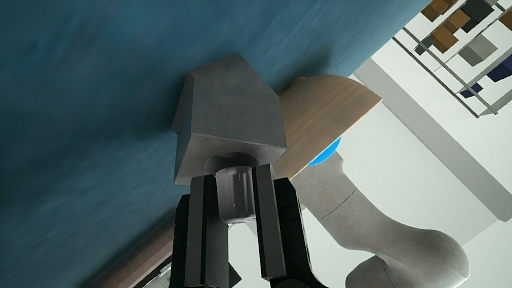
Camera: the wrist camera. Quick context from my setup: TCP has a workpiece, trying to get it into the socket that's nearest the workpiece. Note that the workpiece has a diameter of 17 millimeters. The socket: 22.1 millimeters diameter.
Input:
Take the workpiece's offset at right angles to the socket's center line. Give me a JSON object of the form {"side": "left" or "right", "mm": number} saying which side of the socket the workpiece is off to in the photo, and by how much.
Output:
{"side": "right", "mm": 2.2}
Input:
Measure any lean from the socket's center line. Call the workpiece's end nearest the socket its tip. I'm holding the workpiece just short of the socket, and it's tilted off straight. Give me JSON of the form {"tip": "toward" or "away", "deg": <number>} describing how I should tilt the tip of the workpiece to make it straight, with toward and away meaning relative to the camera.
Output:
{"tip": "away", "deg": 10}
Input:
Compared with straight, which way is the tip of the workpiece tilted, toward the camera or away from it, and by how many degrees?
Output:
Toward the camera, 10°
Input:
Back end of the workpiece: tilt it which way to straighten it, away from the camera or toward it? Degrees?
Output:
Toward the camera, 10°
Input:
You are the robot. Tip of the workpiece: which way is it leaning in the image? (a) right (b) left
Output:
b
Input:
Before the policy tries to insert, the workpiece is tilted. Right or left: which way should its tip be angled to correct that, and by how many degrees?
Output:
Right, 2 degrees
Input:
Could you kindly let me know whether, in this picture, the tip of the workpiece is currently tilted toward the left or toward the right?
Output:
The tip is tilted toward the left.
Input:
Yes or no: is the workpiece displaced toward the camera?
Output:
Yes
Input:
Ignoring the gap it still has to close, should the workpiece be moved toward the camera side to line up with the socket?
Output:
No
